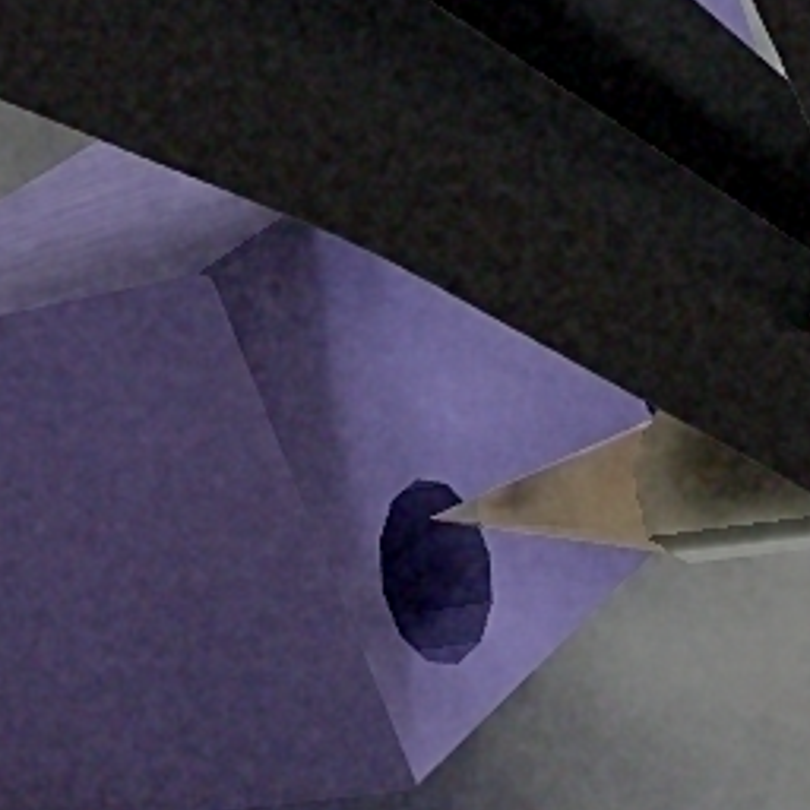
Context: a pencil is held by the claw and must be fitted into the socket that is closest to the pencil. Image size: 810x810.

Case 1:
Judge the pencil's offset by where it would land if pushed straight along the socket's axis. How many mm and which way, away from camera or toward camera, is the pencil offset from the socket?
1.5 mm toward the camera.
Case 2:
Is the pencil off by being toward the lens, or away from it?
Toward the lens, 1.5 mm.
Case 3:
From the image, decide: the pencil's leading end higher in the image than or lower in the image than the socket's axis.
Higher
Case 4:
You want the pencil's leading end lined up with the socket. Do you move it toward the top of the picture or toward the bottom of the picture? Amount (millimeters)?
Down, 3.0 mm
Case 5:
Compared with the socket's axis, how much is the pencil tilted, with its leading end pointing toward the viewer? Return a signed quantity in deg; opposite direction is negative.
0
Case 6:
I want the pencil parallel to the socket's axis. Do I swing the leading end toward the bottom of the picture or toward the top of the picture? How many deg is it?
Down, 1°
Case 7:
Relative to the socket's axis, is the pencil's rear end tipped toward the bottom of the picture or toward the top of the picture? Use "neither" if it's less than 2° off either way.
neither
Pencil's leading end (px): (428, 518)
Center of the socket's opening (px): (437, 571)
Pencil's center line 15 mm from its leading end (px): (655, 488)
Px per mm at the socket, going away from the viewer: 10.5
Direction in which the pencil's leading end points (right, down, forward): [-0.86, 0.10, 0.50]
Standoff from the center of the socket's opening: 1.1 mm
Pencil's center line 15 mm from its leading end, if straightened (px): (654, 482)
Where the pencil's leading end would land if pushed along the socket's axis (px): (412, 520)
